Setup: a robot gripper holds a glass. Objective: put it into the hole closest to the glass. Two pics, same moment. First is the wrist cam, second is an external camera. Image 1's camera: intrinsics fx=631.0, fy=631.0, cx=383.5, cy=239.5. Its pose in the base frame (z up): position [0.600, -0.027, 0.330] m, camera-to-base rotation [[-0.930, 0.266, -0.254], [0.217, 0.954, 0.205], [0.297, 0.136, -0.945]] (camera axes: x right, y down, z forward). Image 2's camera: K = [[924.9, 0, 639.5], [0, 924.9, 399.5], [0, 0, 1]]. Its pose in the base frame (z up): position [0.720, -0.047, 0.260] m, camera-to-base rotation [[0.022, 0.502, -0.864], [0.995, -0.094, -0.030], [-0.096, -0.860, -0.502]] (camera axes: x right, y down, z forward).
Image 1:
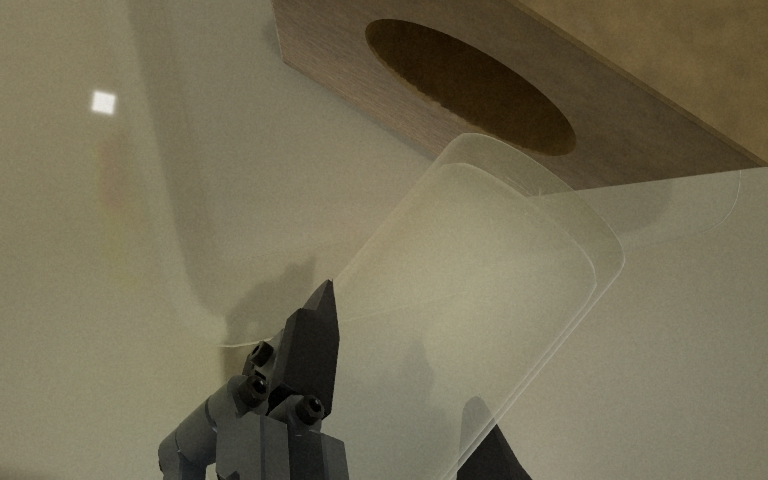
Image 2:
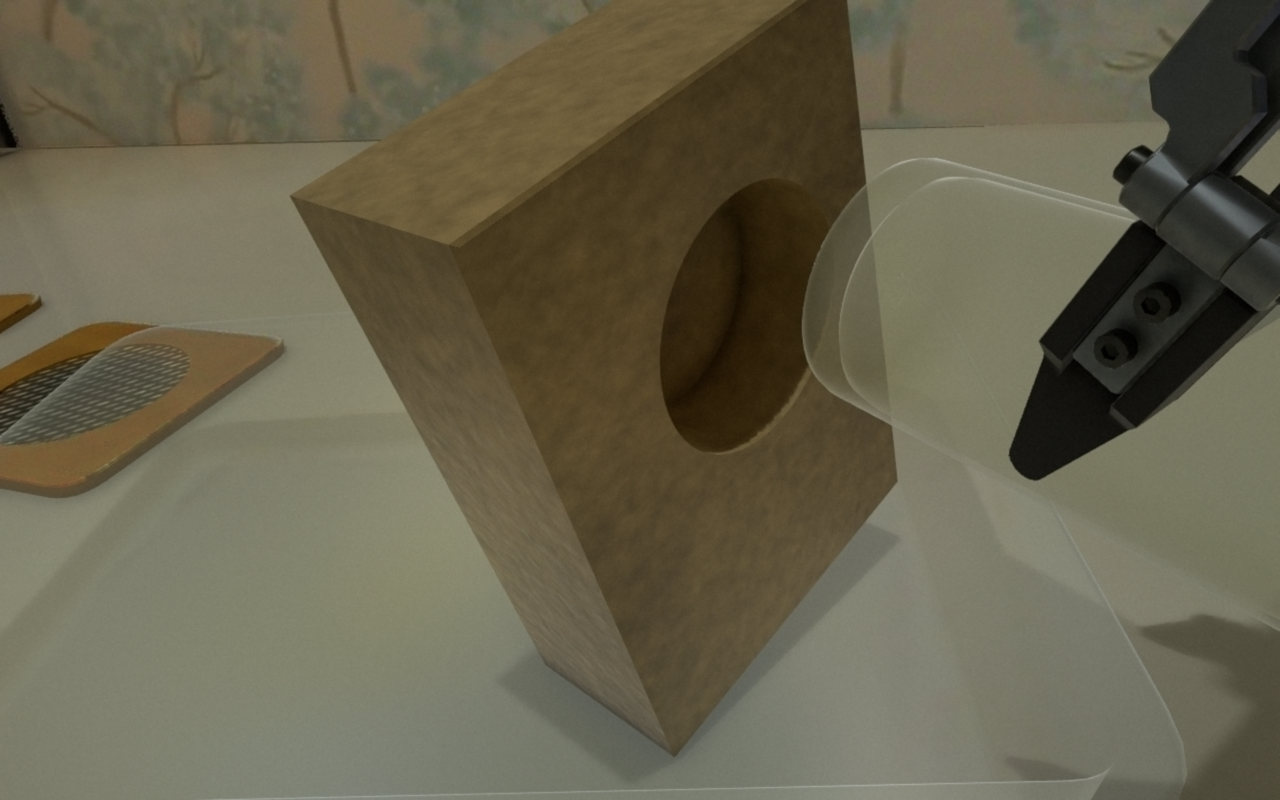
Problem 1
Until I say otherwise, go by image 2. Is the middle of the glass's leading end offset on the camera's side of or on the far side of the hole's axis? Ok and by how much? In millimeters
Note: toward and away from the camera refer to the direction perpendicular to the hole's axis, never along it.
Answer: 32.0 mm to the far side

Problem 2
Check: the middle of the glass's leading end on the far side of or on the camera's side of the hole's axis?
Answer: Far side

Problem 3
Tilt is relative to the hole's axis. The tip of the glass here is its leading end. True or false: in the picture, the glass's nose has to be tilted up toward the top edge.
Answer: False

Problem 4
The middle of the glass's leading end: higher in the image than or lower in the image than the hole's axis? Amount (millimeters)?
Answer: 17.6 mm higher

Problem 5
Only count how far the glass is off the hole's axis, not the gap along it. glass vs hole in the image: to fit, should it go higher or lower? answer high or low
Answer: low

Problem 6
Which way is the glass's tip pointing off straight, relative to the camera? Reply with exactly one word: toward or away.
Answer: away
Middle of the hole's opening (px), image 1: [467, 93]
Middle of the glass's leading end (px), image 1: [541, 195]
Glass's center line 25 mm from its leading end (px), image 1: [488, 260]
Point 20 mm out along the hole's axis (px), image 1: [431, 154]
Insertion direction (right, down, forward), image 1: [0.50, -0.86, 0.03]
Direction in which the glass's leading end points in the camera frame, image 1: [0.64, -0.77, 0.03]
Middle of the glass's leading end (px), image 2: [882, 278]
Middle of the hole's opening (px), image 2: [755, 321]
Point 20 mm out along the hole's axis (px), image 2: [827, 342]
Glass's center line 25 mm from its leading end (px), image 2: [966, 312]
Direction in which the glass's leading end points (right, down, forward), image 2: [-0.61, -0.40, 0.69]
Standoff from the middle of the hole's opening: 11.8 mm
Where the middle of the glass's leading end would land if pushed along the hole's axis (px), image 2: [841, 269]
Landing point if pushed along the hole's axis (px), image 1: [561, 161]
